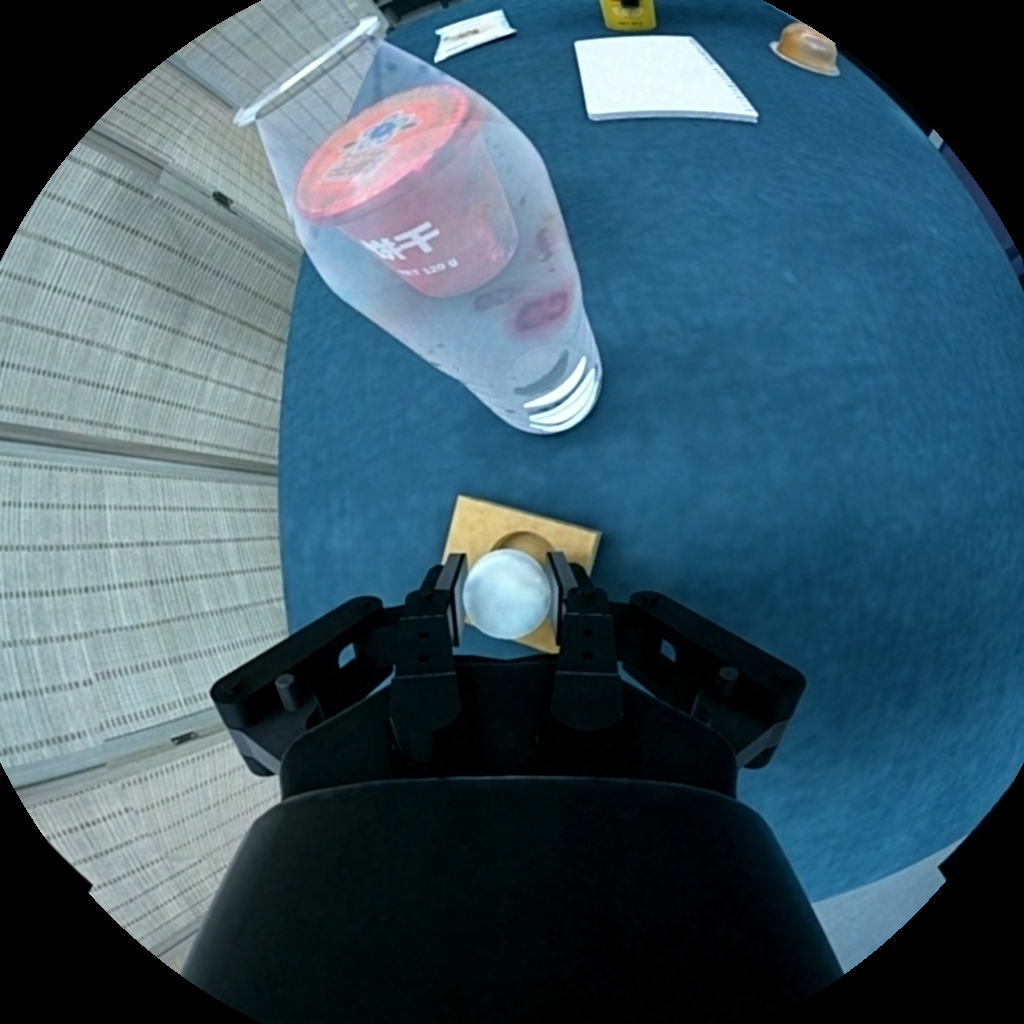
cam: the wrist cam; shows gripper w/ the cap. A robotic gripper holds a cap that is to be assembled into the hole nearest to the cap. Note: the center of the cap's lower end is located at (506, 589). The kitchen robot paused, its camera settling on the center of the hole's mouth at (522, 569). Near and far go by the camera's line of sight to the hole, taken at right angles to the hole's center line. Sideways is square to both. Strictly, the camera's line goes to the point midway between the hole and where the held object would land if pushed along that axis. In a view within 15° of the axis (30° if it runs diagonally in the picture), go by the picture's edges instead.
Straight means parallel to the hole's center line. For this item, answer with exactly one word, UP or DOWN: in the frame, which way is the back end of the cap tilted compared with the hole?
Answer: DOWN
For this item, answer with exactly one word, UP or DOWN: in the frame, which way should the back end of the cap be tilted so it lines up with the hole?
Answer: UP
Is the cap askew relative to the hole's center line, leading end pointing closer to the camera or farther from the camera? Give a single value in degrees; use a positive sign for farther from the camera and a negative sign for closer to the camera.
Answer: +16
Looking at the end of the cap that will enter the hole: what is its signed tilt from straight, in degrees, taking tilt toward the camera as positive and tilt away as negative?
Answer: -16°
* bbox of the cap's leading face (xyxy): [466, 548, 547, 627]
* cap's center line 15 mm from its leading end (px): (507, 596)
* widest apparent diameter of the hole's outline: 77 px
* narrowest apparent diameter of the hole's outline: 73 px
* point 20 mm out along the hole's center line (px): (509, 574)
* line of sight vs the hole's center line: 17 degrees
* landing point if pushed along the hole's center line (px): (526, 579)
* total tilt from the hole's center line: 18 degrees
